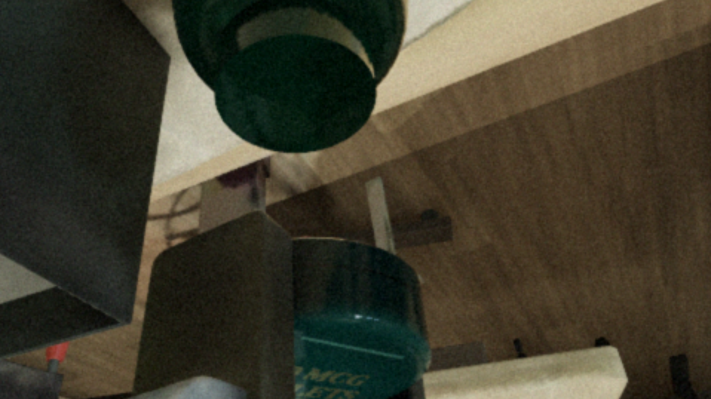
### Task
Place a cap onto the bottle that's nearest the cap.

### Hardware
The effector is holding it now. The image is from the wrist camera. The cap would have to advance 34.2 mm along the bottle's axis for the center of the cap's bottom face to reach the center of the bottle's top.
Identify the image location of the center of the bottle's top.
(296, 100)

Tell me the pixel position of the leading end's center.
(307, 299)

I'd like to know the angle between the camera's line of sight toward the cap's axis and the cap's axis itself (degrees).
61.7°

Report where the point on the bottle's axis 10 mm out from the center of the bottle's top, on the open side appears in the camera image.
(297, 139)

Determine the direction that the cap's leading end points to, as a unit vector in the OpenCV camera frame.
[-0.08, -0.79, 0.61]

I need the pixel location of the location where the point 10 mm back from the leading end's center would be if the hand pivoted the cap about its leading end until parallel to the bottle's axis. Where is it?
(309, 353)

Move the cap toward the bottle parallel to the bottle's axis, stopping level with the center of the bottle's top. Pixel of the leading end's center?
(300, 152)

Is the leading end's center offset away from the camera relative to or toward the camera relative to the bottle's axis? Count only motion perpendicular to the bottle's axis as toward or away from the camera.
away
